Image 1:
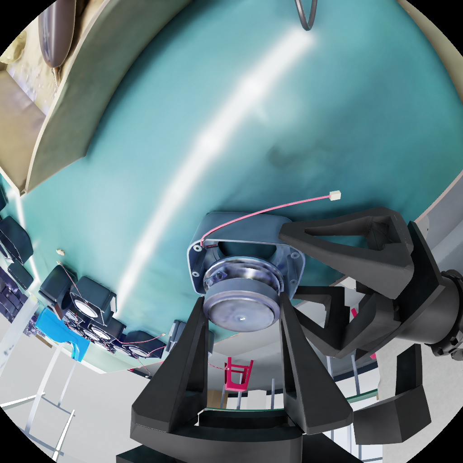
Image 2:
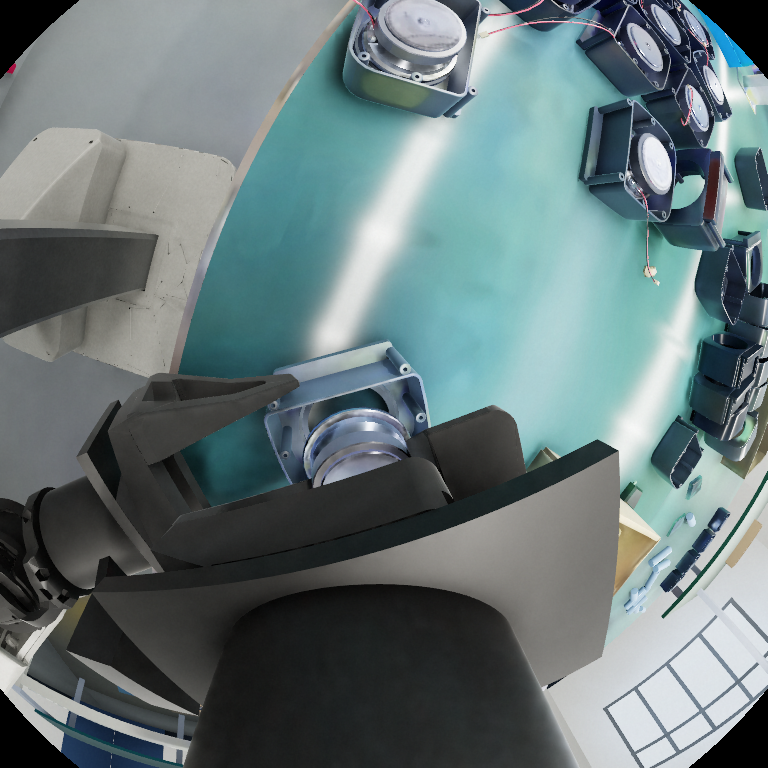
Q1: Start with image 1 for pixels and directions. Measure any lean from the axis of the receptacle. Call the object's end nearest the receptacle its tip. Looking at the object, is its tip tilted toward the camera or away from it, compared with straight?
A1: away
